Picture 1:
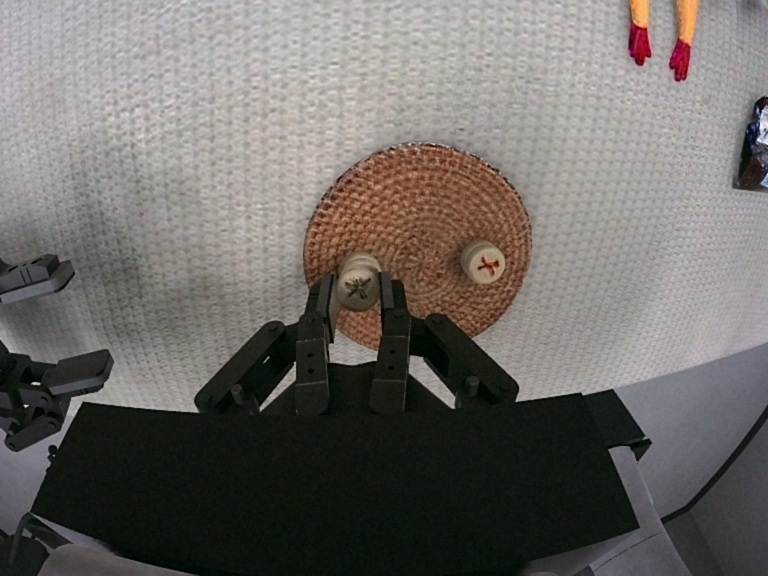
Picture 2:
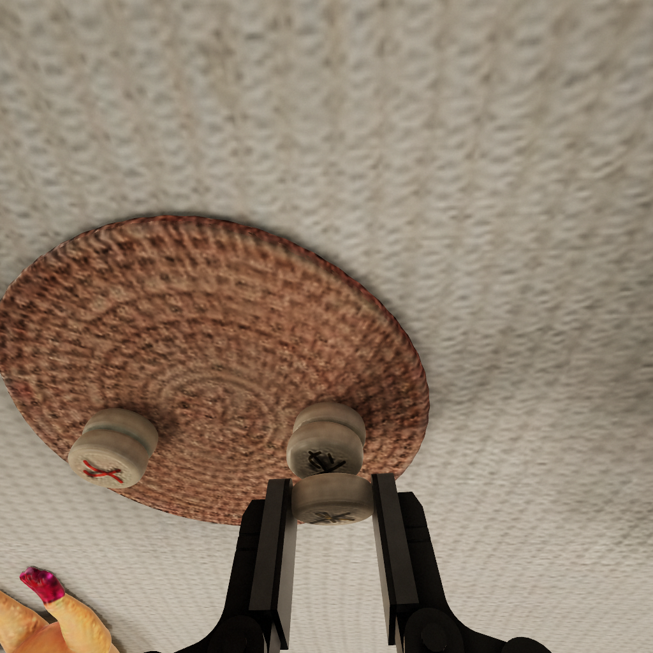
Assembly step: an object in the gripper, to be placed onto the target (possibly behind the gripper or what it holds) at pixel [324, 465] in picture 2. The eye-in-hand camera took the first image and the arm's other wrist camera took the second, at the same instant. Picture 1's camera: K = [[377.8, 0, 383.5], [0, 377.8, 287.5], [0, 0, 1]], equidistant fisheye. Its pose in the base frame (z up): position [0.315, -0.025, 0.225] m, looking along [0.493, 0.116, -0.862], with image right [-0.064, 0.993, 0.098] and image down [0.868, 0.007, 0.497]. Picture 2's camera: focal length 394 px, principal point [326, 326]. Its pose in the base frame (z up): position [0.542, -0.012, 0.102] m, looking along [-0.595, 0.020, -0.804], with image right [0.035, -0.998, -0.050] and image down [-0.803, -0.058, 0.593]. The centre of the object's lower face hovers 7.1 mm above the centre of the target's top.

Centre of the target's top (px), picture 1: [362, 282]
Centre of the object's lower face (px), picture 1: [358, 287]
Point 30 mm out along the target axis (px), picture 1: [365, 309]
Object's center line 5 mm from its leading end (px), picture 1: [357, 290]
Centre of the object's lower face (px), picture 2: [332, 486]
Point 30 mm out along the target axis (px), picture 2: [318, 561]
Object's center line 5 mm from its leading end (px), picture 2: [332, 502]
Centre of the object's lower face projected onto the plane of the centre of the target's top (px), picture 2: [333, 466]
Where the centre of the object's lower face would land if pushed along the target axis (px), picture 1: [357, 281]
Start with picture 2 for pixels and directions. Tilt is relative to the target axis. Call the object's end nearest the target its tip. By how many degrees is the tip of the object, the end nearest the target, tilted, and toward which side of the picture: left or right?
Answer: 4.6° to the left
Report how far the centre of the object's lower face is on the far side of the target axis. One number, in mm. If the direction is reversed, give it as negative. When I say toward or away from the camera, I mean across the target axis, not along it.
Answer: 0
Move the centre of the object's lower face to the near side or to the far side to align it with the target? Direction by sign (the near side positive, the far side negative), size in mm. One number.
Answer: 0
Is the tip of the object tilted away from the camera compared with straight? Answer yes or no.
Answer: no
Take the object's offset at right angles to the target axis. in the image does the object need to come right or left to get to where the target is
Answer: left
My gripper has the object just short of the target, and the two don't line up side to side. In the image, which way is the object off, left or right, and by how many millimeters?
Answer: Right, 3 mm
